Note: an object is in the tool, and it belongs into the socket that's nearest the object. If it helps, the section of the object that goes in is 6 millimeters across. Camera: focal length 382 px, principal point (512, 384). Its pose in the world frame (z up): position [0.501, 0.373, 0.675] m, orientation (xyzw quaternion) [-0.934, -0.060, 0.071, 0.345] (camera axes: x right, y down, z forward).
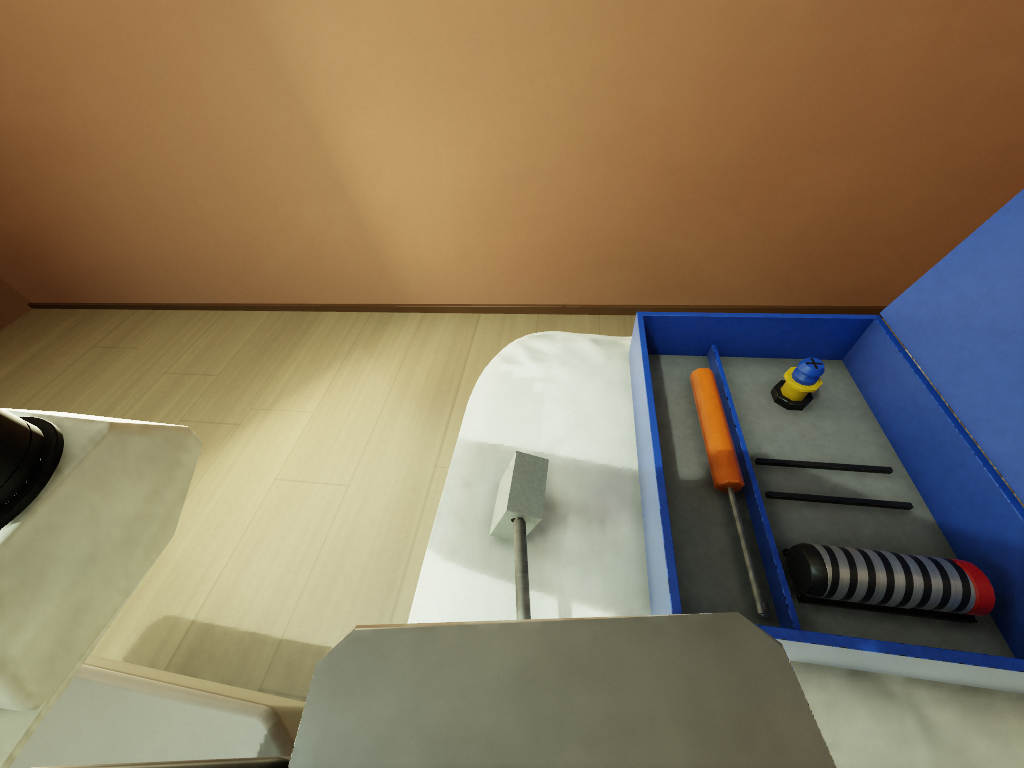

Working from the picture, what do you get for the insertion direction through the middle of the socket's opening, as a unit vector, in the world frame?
[0.00, 1.00, 0.00]
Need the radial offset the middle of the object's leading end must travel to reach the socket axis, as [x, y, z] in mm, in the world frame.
[-0.7, 0.0, -5.5]
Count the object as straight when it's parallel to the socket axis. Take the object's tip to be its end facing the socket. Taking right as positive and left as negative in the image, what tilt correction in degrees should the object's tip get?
11°
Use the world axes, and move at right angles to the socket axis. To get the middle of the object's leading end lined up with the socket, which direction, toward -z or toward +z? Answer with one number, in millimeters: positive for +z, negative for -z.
-5.5
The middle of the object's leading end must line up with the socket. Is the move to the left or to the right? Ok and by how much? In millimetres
0.0 mm
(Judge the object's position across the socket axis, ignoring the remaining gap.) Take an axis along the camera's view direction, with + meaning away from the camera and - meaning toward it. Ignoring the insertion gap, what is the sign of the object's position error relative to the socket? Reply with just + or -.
-
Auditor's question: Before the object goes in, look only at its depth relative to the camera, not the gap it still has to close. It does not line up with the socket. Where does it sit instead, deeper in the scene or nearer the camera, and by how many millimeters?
Nearer the camera, 5.6 mm
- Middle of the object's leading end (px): (519, 518)
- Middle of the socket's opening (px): (518, 521)
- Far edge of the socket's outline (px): (518, 524)
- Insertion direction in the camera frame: [0.16, -0.76, 0.64]
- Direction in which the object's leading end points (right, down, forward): [-0.03, -0.76, 0.64]
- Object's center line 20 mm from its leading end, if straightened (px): (512, 561)
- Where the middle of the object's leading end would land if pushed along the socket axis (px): (519, 517)
